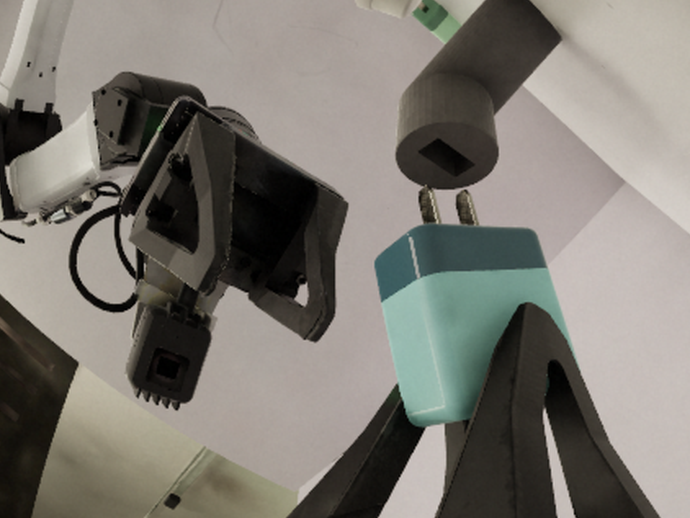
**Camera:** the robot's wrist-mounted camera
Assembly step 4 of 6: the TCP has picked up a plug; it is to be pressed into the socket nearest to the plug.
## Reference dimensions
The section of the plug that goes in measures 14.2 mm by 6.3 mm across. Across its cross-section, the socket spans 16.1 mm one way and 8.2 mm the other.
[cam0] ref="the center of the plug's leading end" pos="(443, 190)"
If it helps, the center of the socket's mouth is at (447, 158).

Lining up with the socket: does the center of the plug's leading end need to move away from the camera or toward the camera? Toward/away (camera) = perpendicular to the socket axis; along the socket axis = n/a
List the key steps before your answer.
Leading end at (443, 190), socket at (447, 158)
Gap along the axis ≈ 9.7 mm
Pushed straight in, it lands at (442, 164)
Its miss has a component of 5.6 px away from the camera
Scale that way ≈ 2.26 px/mm
Offset = 5.6 / 2.26 = 2.5 mm
Answer: toward

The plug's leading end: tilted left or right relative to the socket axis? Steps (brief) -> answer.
Leading end at (443, 190)
30 mm back along its center line: (468, 292)
If it were straight, that would be at (447, 286)
The difference has a component of 21.9 px right
At about 4.0 px/mm, that's 21.9 / 4.0 = 5.5 mm
Its back end leans asin(5.5 / 30) = 11° that way, so its leading end points left
Answer: left

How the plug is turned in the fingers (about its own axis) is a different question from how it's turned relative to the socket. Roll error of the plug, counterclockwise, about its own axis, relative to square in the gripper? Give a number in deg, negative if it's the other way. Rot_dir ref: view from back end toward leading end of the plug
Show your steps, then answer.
Across its leading end, its midline runs from (422, 188) to (463, 192)
Square in the fingers, that would run from (425, 185) to (459, 194)
So it's rolled about 13° counterclockwise
Answer: 13

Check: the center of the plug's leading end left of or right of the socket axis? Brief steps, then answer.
Leading end at (443, 190), socket at (447, 158)
Gap along the axis ≈ 9.7 mm
Pushed straight in, it lands at (442, 164)
Its miss has a component of 4.8 px left
Scale that way ≈ 3.44 px/mm
Offset = 4.8 / 3.44 = 1.4 mm
Answer: left

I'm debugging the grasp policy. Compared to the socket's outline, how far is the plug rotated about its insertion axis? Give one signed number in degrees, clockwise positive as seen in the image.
-14°

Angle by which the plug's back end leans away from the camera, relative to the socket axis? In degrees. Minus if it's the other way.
12
